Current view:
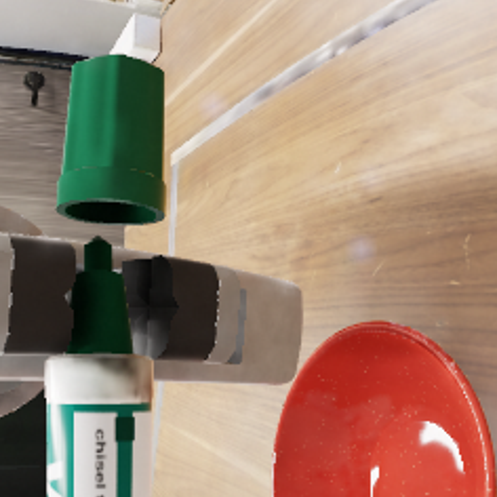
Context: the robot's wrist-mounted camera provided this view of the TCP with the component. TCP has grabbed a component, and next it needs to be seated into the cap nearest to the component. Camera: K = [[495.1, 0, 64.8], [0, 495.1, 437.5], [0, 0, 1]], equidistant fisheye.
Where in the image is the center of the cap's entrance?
(110, 213)
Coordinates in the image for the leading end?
(97, 234)
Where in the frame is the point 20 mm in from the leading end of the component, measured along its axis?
(99, 357)
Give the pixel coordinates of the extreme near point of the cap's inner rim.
(111, 201)
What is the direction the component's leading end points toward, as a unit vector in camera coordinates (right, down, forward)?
[-0.01, -1.00, -0.09]
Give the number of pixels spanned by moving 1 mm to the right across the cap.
6.2
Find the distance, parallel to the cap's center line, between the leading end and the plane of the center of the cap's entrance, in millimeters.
3.8 mm
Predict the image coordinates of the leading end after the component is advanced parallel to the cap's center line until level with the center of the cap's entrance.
(99, 212)
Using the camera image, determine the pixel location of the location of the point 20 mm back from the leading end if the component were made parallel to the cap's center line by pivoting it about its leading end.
(89, 357)
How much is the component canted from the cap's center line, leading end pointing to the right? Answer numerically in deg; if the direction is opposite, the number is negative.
-4.3
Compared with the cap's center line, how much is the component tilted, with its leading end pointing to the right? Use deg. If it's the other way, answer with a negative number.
-4.3
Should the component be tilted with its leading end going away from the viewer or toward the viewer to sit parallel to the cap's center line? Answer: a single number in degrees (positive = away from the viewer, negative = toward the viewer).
-6.8
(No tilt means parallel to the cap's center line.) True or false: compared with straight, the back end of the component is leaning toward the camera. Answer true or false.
true
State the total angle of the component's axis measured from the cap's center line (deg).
8.0°
